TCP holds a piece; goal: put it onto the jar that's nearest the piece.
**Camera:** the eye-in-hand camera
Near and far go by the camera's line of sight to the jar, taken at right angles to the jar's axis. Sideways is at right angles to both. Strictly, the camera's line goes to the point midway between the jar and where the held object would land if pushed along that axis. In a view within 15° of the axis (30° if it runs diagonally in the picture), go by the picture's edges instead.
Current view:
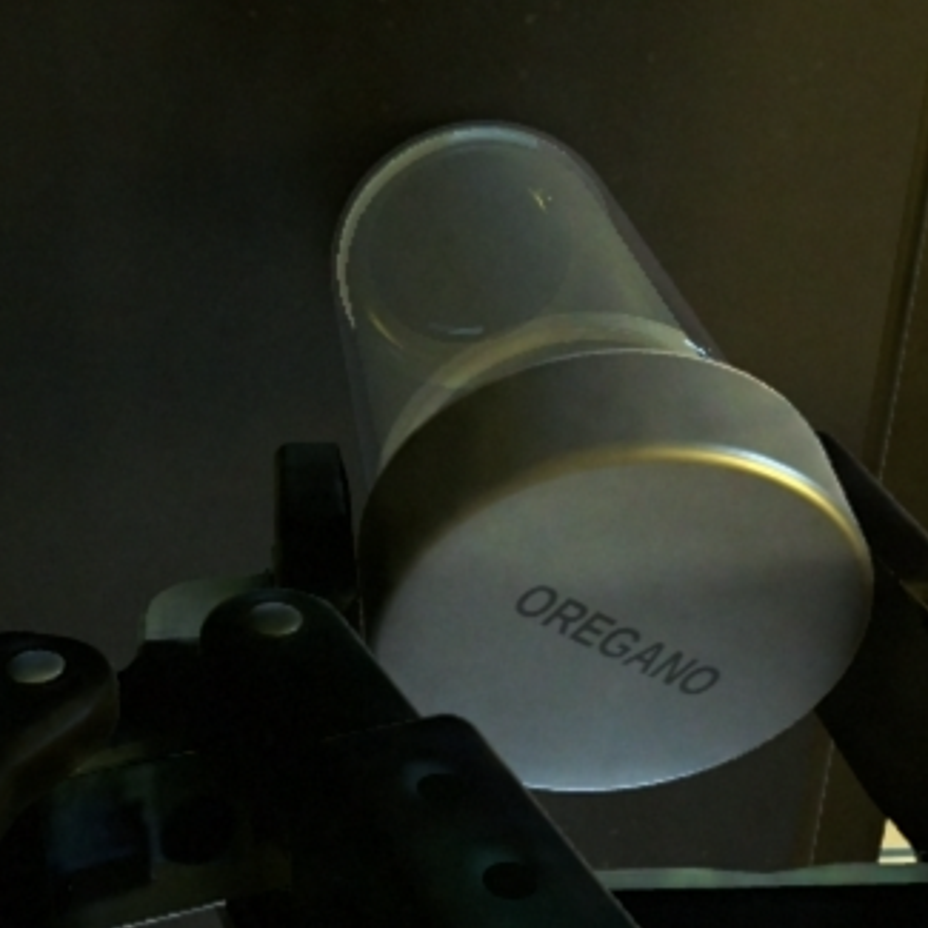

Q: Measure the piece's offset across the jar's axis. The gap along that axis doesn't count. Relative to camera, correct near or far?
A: Far

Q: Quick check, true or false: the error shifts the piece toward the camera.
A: True

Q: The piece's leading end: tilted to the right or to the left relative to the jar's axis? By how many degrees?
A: Right, 6°

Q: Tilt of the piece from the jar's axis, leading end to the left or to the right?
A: Right

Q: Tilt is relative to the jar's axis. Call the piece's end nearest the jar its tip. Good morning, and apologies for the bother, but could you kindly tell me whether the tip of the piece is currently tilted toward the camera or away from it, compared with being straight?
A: Toward

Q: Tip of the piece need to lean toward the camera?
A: No

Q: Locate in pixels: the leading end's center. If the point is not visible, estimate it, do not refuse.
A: (591, 532)

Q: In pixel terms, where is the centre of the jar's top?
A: (575, 504)

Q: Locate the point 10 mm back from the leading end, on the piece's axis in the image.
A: (611, 609)

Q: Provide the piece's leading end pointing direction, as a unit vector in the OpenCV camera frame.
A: [-0.02, -0.63, 0.78]

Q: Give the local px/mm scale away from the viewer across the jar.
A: 7.8

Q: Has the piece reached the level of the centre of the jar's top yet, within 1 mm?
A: No

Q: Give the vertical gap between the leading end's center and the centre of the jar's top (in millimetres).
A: 20 mm

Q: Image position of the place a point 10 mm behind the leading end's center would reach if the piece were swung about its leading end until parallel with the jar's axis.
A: (615, 590)

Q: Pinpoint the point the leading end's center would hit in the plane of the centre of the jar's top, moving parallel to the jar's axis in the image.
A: (548, 432)
